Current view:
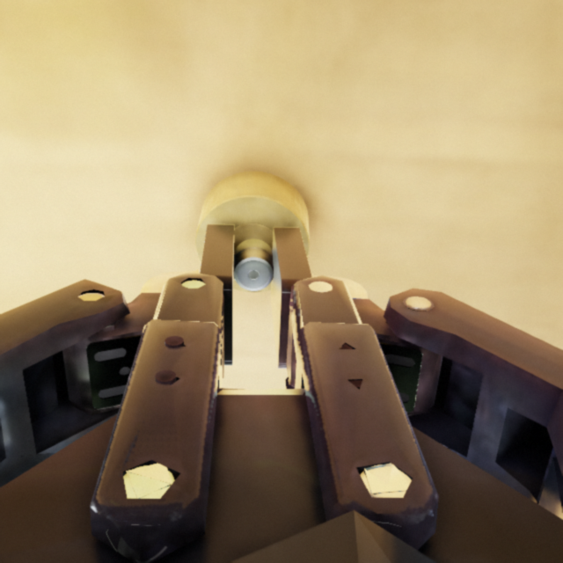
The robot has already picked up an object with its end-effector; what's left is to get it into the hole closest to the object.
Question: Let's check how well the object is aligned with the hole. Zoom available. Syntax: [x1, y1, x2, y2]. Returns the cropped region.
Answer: [200, 210, 310, 320]
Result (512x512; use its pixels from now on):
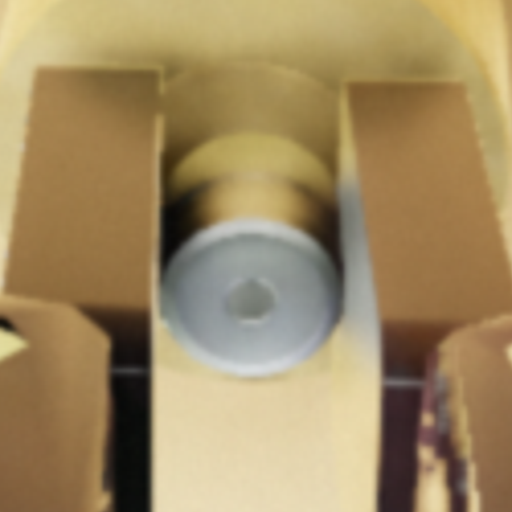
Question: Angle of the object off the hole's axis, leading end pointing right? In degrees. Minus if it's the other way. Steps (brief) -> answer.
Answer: Leading end at (251, 211)
10 mm back along its center line: (251, 297)
If it were straight, that would be at (242, 310)
The difference has a component of 7.6 px right
At about 18.22 px/mm, that's 7.6 / 18.22 = 0.4 mm
Its back end leans asin(0.4 / 10) = 2° that way, so its leading end points left
=> -2
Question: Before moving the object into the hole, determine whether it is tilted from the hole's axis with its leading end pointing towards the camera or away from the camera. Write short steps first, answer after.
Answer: If it were straight, the object would be seen about 33° from end-on
It's seen about 28° from end-on
Its back end leans 33 - 28 = 5° towards the camera, so its leading end points away from the camera
=> away
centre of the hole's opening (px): (245, 172)
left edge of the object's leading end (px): (159, 204)
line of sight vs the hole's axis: 33 deg
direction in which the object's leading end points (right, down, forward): [-0.04, -0.51, 0.86]
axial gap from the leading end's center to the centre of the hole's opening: 4.2 mm
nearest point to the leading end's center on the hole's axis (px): (241, 211)
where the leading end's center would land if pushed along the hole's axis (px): (254, 172)
